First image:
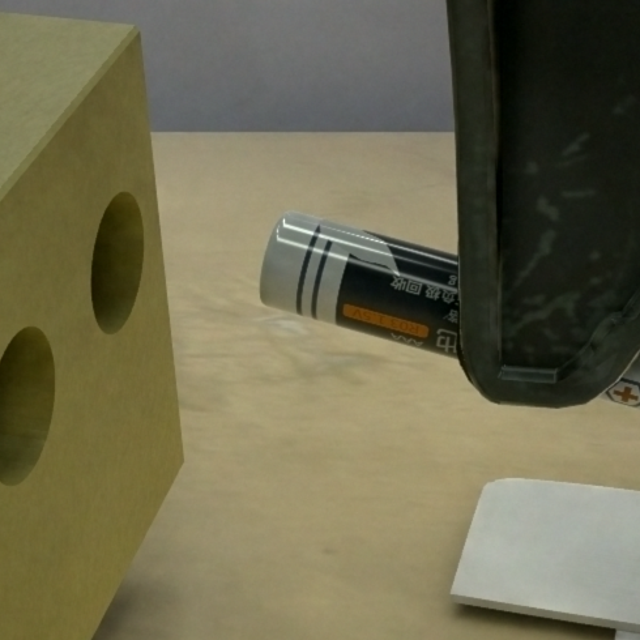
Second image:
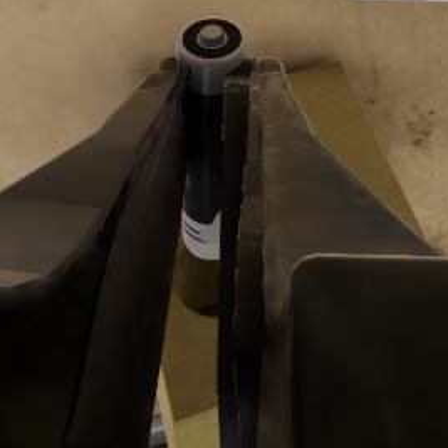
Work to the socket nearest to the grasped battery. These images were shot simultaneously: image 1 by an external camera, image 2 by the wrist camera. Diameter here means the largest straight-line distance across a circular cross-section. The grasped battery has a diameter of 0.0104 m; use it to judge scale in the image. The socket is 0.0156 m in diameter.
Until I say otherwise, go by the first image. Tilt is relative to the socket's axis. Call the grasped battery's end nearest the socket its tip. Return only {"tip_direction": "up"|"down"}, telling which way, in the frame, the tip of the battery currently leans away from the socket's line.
{"tip_direction": "up"}

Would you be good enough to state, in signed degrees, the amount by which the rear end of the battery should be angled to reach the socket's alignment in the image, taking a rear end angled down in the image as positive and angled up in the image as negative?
-8°

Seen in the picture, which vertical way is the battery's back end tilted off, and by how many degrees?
Down, 8°

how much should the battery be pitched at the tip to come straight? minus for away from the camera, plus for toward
-2°

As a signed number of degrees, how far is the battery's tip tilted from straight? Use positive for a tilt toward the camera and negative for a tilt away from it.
+2°

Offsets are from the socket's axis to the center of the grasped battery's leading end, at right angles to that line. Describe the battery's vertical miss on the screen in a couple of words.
Too far up

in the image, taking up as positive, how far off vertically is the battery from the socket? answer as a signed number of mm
+3 mm

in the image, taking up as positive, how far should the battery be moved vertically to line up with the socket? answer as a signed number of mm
-3 mm

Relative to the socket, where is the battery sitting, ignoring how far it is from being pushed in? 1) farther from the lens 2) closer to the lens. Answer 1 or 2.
2

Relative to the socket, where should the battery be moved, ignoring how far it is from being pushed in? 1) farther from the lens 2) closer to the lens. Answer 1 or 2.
1

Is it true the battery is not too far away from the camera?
Yes
